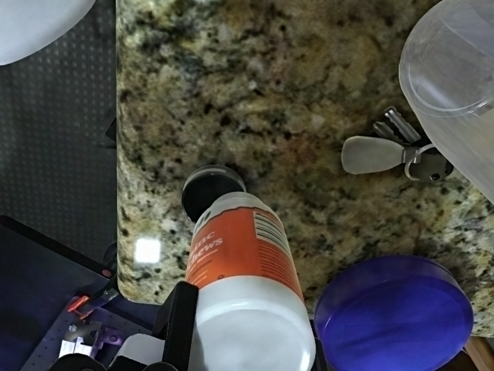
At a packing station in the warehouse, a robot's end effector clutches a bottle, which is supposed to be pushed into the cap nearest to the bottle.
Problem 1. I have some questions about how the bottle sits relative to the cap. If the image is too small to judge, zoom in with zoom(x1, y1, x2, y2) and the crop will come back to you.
zoom(150, 91, 430, 371)
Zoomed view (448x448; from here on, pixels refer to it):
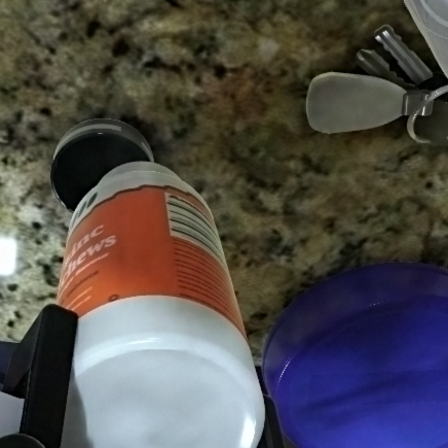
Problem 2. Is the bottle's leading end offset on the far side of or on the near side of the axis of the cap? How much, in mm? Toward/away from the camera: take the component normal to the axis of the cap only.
5.7 mm to the far side
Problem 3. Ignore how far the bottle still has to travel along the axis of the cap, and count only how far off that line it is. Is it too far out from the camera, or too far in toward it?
Too far out from the camera, 5.7 mm.
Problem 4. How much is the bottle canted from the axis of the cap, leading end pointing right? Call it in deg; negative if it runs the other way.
-1.2
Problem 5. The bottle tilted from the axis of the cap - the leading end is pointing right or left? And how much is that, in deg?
1.2° left
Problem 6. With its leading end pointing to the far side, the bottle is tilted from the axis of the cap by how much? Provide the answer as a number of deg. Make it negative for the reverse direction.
5.1
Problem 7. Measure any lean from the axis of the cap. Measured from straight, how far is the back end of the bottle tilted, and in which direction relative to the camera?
5.1°, toward the camera
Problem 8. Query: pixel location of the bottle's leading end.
(140, 206)
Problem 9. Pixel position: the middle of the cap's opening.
(102, 179)
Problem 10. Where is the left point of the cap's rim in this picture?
(53, 176)
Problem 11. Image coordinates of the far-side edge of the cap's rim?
(100, 220)
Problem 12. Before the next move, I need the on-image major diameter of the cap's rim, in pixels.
98
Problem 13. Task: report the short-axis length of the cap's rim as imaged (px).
83
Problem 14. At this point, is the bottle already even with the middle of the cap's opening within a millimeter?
No
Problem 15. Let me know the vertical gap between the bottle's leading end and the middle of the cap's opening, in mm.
8.4
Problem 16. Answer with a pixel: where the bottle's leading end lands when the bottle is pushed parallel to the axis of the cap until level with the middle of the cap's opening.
(140, 194)
